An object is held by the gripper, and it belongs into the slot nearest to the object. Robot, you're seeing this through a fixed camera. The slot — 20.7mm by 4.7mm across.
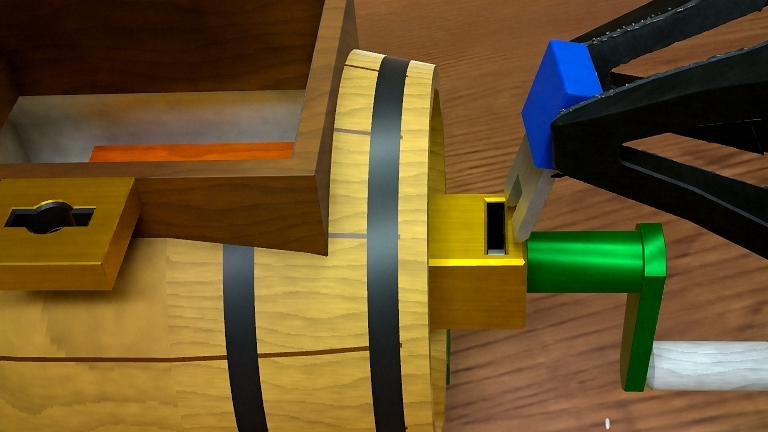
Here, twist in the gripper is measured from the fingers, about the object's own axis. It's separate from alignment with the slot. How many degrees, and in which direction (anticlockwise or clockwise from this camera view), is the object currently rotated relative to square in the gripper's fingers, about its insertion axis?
10°, anticlockwise
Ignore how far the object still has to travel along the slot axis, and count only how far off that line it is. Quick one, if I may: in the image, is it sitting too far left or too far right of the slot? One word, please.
right
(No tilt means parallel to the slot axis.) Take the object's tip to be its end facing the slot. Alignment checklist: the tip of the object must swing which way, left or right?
right
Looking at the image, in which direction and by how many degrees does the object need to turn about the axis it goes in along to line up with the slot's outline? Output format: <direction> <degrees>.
clockwise 7
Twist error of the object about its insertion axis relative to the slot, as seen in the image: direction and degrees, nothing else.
counterclockwise 7°
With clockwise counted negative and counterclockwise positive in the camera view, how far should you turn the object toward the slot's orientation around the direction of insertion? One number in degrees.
-7°
